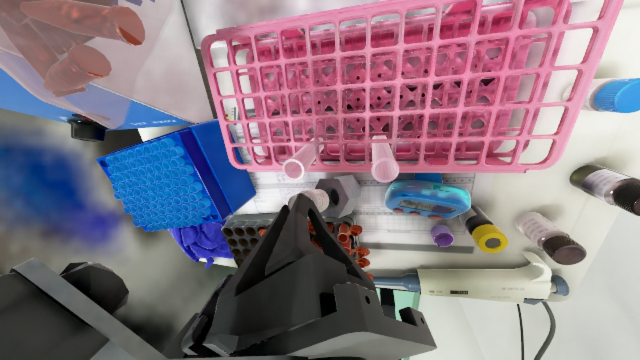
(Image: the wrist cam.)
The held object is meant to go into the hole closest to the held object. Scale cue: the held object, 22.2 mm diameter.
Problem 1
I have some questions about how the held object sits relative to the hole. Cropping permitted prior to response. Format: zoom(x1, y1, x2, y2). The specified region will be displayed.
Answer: zoom(260, 170, 360, 270)
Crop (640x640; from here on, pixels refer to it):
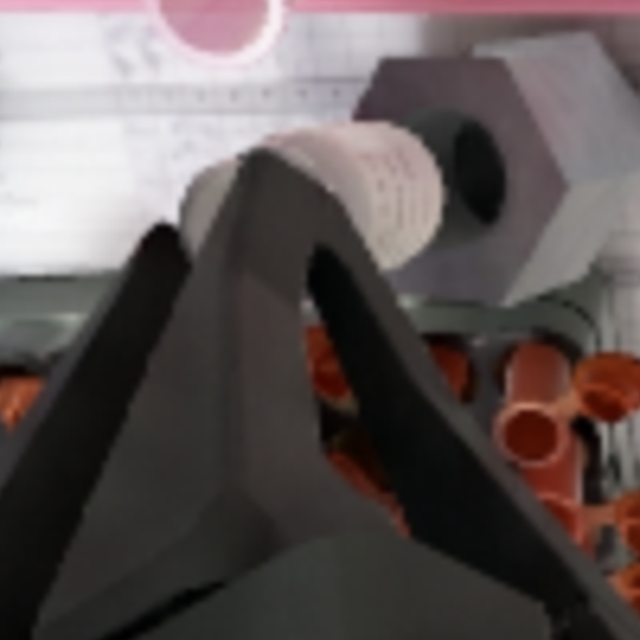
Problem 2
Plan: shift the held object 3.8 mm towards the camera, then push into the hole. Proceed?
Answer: No. Swing the held object's rear end 5° away from the camera, pivoting on its leading end. Then make that move, and slide it straight in.
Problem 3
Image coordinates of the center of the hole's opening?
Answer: (440, 178)
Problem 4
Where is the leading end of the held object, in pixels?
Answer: (381, 192)
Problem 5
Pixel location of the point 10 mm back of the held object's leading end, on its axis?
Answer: (350, 199)
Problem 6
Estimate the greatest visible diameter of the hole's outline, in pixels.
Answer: 145 px
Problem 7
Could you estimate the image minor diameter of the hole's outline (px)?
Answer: 126 px
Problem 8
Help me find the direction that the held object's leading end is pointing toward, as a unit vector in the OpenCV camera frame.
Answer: [0.45, 0.00, 0.89]
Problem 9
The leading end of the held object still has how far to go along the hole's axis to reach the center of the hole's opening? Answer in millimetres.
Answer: 12.3 mm
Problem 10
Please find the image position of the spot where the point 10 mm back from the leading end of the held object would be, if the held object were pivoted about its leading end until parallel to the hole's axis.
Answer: (345, 199)
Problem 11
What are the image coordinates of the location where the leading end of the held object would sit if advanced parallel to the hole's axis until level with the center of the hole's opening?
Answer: (421, 185)
